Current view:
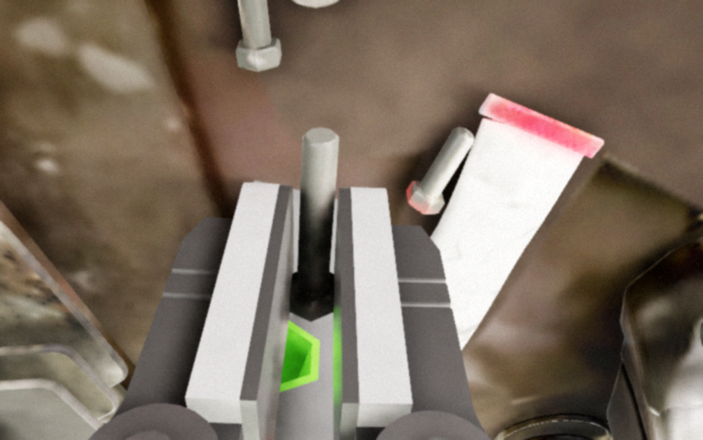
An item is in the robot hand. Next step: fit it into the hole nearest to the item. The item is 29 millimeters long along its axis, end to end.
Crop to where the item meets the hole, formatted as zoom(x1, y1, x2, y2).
zoom(70, 40, 470, 440)
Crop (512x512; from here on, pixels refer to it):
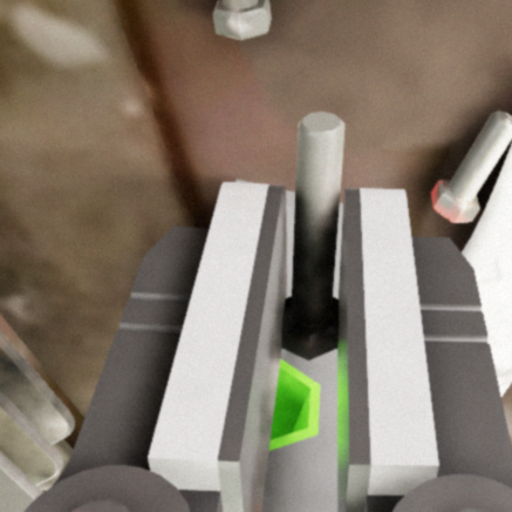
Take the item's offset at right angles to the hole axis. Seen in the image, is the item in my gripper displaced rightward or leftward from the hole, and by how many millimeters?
Rightward, 2.2 mm
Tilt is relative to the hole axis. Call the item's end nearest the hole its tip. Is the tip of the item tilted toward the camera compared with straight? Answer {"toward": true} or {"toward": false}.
{"toward": true}
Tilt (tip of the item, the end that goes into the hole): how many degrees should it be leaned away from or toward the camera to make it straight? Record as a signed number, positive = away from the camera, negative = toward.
5°
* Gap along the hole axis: 0.0145 m
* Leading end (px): [310, 337]
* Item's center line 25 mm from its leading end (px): [316, 162]
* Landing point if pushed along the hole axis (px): [284, 403]
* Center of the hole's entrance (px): [268, 400]
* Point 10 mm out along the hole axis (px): [284, 355]
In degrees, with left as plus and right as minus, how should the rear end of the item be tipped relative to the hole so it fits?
-14°
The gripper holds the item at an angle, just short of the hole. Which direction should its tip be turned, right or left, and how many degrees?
Left, 14 degrees
